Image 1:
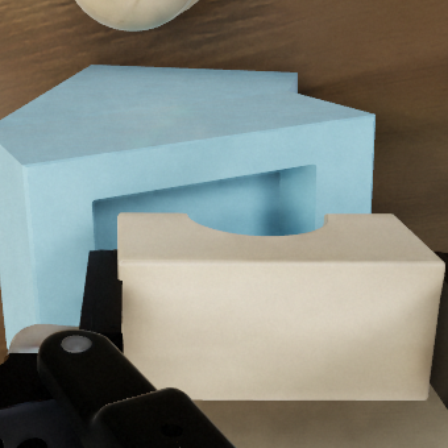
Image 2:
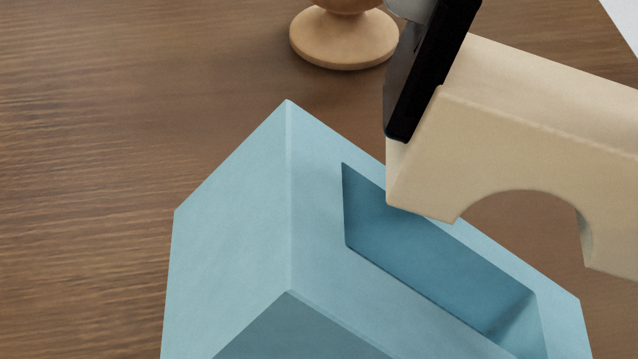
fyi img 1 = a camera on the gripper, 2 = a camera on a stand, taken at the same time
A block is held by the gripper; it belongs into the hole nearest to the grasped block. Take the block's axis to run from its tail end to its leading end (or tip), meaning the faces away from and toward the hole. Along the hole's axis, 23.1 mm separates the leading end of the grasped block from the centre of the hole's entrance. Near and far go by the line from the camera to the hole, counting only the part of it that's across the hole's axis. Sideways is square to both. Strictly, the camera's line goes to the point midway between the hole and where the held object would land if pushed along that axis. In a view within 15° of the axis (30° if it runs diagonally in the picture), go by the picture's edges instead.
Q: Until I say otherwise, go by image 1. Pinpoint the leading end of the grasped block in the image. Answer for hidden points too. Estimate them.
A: x=252, y=273
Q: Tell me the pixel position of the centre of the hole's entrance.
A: x=211, y=238
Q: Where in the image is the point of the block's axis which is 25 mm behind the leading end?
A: x=273, y=323
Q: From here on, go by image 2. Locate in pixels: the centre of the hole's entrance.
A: x=446, y=270
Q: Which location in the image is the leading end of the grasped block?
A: x=515, y=206
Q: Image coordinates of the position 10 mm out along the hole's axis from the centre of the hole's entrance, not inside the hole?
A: x=477, y=244
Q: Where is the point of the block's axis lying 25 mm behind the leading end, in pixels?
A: x=564, y=116
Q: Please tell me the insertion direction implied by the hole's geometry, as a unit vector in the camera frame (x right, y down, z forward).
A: [-0.65, 0.62, 0.45]
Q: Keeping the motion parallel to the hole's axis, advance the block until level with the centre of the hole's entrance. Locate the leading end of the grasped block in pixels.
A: x=442, y=269
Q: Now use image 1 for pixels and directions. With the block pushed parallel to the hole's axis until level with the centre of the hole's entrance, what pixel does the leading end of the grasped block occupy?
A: x=206, y=241
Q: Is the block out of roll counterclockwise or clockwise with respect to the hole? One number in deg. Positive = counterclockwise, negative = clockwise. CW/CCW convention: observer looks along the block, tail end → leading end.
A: -3
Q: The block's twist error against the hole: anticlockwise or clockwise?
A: The twist error is clockwise.
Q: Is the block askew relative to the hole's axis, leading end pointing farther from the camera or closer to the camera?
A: Farther
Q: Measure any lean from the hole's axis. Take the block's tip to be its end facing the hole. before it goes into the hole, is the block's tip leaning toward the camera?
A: no
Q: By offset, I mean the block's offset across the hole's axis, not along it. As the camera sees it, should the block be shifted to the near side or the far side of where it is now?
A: the far side
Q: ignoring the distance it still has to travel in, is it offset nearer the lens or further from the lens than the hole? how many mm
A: nearer the lens, 0.7 mm
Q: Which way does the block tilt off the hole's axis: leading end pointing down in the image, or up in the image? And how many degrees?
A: Up, 13 degrees
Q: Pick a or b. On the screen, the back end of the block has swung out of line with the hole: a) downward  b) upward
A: a
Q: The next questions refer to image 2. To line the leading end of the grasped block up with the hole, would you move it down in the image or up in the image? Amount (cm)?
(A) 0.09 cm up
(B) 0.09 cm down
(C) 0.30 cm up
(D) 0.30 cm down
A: B
